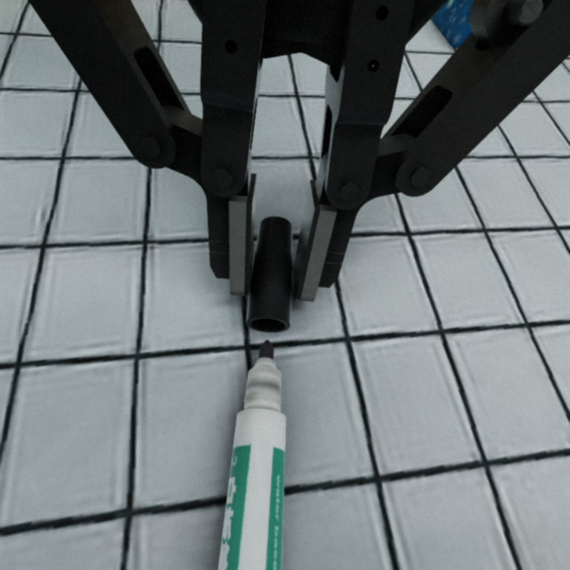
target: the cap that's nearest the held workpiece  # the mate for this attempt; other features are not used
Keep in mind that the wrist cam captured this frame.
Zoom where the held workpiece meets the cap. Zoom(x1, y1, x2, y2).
zoom(190, 270, 330, 410)
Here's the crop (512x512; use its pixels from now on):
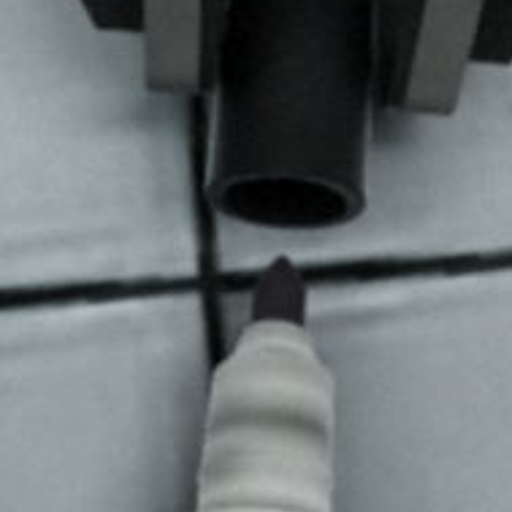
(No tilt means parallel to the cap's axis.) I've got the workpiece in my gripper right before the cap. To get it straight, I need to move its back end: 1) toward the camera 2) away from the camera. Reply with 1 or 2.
2
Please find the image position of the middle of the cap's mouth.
[285, 202]
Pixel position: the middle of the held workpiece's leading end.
[282, 258]
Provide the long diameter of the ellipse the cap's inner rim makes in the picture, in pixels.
125 px
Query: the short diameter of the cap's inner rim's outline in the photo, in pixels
46 px
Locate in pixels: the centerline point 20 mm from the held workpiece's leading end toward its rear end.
[266, 465]
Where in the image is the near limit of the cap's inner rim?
[287, 178]
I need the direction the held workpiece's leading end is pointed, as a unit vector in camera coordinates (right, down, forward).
[0.04, -0.79, 0.61]
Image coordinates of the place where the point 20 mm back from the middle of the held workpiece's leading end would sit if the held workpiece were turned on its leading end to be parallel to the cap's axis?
[265, 476]
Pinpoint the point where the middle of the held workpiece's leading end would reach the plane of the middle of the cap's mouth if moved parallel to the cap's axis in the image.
[286, 203]
